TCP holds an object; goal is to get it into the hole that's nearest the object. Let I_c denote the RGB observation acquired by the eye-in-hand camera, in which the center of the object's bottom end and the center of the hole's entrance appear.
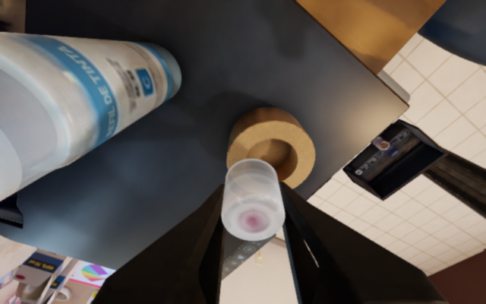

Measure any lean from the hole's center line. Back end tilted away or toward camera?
toward
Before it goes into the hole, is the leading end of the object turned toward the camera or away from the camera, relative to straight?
away
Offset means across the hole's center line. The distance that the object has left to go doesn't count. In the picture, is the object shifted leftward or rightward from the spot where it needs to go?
It's shifted leftward.
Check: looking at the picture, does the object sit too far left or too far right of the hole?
Too far left
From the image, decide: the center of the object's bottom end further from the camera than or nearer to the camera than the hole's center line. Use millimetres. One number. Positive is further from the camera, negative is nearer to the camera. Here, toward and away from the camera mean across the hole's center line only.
3
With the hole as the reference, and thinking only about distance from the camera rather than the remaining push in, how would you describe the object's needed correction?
Closer to the camera
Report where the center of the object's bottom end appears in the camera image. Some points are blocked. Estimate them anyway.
(251, 181)
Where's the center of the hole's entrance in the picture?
(270, 162)
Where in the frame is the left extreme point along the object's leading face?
(226, 184)
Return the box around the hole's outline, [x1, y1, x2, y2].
[243, 138, 297, 183]
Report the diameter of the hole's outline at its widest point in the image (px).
54
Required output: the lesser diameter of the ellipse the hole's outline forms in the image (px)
45
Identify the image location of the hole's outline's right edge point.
(297, 159)
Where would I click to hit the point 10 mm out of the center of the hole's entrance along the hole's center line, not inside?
(272, 171)
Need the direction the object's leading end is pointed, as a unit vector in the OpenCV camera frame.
[0.02, -0.44, 0.90]
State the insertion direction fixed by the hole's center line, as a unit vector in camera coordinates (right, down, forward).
[0.00, -0.50, 0.87]
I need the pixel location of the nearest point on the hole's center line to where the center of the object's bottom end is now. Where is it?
(273, 174)
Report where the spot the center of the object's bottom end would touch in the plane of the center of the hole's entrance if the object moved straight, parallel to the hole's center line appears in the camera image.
(250, 169)
